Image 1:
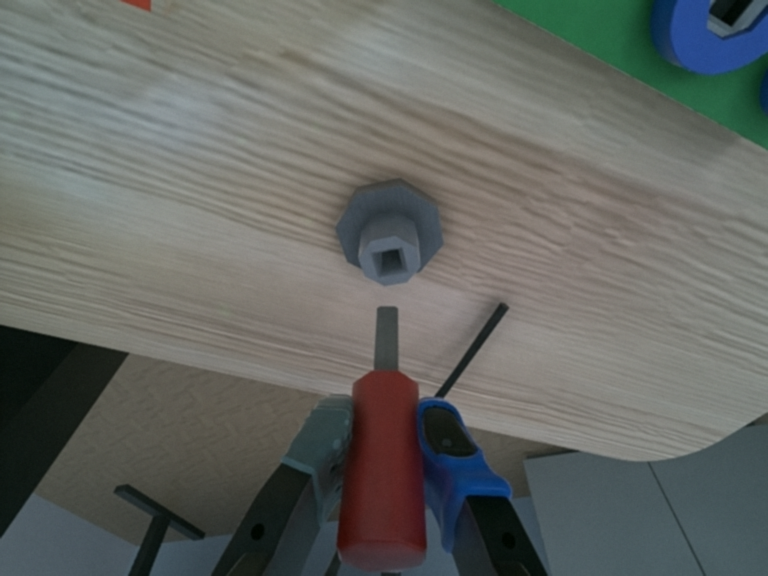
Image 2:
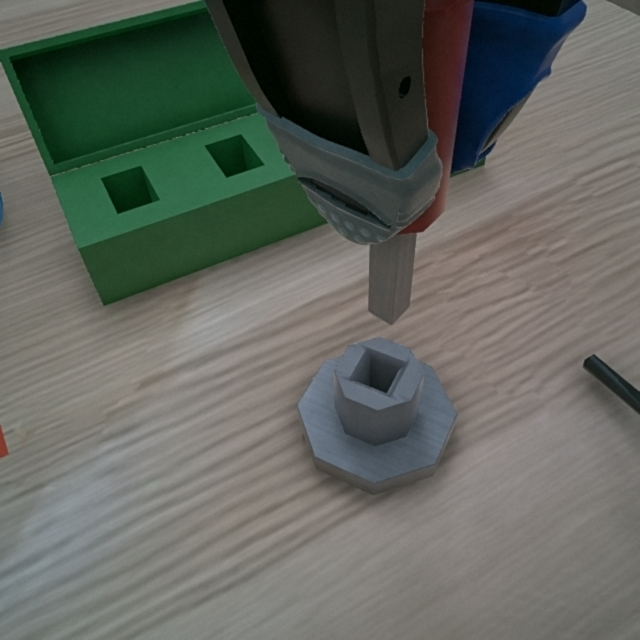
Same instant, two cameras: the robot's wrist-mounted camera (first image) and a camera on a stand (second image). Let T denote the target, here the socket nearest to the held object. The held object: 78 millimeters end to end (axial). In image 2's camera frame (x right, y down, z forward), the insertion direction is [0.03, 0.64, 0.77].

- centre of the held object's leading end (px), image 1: [387, 311]
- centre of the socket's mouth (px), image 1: [389, 262]
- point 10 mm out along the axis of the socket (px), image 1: [389, 277]
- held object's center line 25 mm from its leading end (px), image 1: [386, 365]
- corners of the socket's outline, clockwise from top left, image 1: [371, 253], [401, 248], [406, 271], [378, 276]
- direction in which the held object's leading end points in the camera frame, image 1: [0.02, -0.63, 0.78]
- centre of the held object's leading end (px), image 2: [388, 313]
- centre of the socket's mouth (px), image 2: [378, 371]
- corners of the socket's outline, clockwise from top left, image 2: [368, 349], [406, 363], [389, 395], [350, 379]
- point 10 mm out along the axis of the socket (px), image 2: [380, 350]
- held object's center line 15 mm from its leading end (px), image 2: [391, 271]
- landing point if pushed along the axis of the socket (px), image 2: [383, 376]
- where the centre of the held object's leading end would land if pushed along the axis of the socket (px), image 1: [388, 266]

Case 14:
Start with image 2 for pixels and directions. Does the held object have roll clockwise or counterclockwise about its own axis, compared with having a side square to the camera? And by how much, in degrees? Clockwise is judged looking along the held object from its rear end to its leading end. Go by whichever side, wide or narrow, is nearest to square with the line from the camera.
33° clockwise

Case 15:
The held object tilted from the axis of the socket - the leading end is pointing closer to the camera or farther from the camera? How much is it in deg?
0°

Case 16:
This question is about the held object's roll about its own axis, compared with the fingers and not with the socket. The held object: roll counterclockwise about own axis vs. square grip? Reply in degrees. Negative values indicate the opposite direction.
2

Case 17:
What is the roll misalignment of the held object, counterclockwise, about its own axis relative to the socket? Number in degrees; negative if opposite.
-12

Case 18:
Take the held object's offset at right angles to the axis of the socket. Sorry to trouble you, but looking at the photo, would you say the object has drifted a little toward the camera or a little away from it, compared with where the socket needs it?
toward

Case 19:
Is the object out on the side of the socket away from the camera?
No
